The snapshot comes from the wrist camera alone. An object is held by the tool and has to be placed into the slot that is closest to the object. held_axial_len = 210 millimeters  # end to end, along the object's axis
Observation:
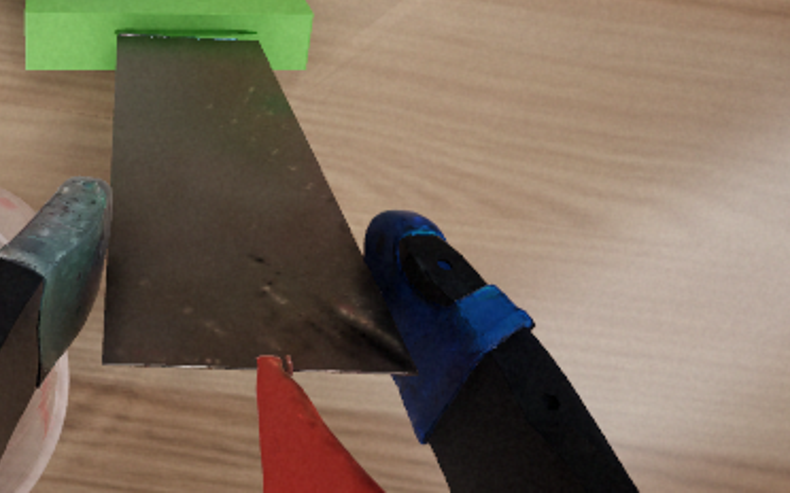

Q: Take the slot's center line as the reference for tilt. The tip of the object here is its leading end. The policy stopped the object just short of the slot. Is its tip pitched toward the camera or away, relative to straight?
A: Its tip is pitched away from the camera.
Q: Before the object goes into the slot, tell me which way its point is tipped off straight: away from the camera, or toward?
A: Away
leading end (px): (188, 37)
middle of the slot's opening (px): (186, 32)
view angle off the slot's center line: 28°
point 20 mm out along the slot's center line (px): (195, 62)
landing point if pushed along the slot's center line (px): (186, 33)
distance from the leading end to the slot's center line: 0.4 mm
